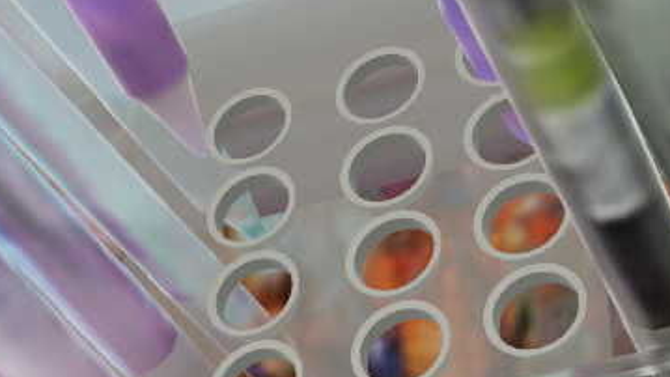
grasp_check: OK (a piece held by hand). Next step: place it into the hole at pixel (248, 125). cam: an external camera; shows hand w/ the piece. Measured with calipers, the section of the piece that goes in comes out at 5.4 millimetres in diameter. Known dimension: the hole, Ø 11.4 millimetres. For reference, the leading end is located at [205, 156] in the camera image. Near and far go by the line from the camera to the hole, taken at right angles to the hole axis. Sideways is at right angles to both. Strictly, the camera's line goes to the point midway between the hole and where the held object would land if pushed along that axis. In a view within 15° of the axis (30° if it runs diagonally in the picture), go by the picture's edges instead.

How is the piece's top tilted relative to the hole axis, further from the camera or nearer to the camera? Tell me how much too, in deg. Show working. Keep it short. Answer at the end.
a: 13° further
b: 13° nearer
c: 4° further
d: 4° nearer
Leading end at [205, 156]
20 mm back along its center line: [141, 49]
If it were straight, that would be at [141, 72]
The difference has a component of 22.0 px further from the camera
At about 4.82 px/mm, that's 22.0 / 4.82 = 4.6 mm
Its top leans asin(4.6 / 20) = 13° that way, so its leading end points nearer to the camera
Answer: a
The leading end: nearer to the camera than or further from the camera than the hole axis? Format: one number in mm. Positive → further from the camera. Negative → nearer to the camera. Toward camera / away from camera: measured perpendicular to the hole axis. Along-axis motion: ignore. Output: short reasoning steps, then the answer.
Leading end at [205, 156], hole at [248, 125]
Gap along the axis ≈ 3.7 mm
Pushed straight in, it lands at [216, 171]
Its miss has a component of 17.9 px nearer to the camera
Scale that way ≈ 4.83 px/mm
Offset = 17.9 / 4.83 = 3.7 mm
Answer: -3.7
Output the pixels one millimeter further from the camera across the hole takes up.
4.8
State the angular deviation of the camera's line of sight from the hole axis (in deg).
46°
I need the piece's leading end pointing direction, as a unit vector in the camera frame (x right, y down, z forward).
[0.40, 0.73, 0.55]
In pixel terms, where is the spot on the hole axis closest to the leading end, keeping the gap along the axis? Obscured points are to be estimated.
[237, 110]
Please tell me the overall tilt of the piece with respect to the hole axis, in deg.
14°
